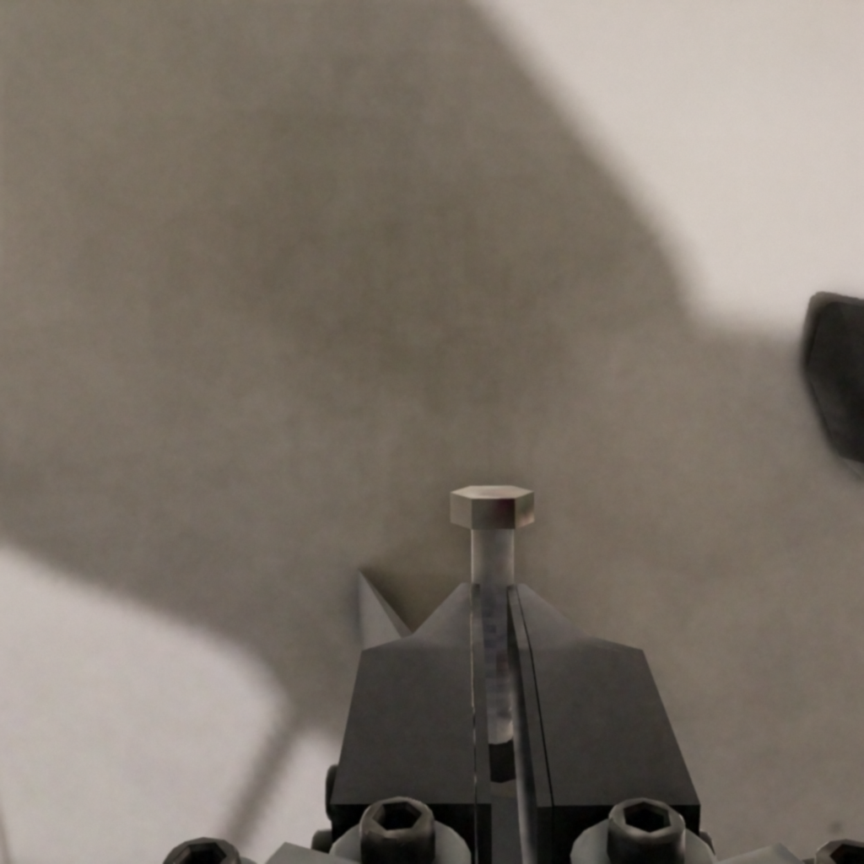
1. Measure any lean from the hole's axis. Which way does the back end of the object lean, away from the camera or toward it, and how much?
Away from the camera, 15 degrees.
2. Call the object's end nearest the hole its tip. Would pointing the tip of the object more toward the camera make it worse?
Yes
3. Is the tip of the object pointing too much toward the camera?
Yes
